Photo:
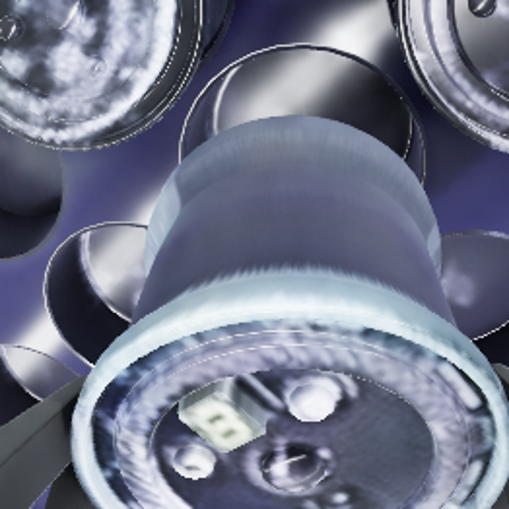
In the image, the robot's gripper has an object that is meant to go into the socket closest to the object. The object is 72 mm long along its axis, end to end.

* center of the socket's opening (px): (302, 168)
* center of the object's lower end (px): (292, 247)
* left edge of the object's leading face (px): (152, 227)
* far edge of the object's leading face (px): (272, 353)
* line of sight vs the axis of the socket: 24°
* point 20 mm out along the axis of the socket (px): (296, 197)
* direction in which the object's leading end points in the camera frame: [-0.01, -0.50, 0.86]
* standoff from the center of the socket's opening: 39.4 mm
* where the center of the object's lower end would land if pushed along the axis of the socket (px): (305, 181)
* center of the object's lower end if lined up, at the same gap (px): (288, 232)
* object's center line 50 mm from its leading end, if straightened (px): (267, 386)

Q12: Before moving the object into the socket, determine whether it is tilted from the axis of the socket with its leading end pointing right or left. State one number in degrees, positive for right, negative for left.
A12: -5

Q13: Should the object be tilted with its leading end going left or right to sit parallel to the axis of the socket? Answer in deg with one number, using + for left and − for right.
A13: -5

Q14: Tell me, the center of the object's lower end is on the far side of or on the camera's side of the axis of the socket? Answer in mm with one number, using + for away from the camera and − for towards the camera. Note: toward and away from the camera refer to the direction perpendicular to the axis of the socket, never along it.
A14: 4.1
